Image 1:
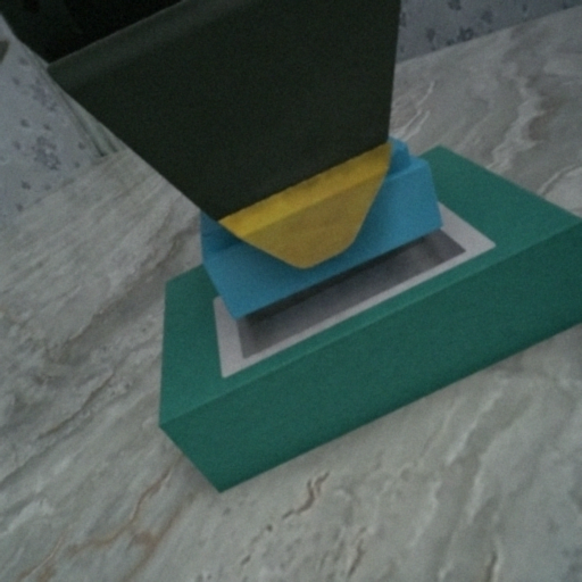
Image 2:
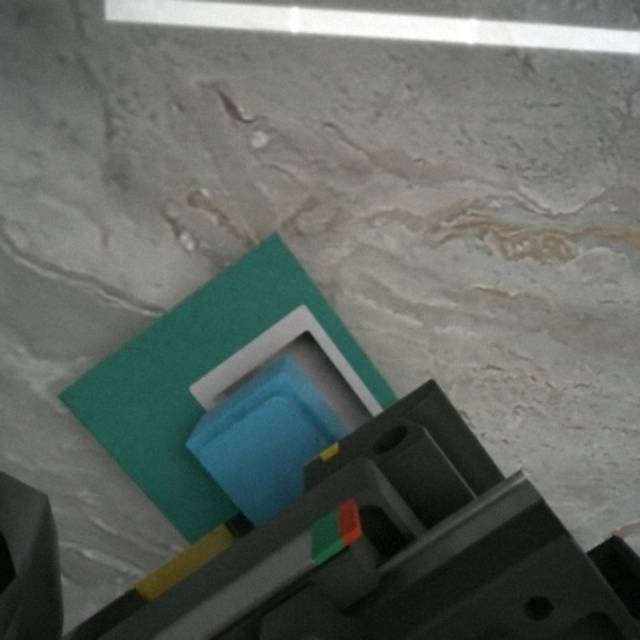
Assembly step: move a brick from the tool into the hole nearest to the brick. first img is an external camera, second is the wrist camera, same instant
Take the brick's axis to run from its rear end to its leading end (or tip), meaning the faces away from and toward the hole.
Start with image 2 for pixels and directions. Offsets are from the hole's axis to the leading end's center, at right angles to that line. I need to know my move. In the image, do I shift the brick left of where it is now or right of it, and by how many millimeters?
Right of it, 5 mm
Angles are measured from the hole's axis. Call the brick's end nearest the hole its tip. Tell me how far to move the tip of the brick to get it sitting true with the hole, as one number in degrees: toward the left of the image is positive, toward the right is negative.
4°
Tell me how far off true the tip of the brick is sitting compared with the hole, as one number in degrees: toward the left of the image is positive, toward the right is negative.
-4°
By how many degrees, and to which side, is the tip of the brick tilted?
4° to the right
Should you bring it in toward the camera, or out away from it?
In toward the camera
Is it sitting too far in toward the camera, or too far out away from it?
Too far out away from it
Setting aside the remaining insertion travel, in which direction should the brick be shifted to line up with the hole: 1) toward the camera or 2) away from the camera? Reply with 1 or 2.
1
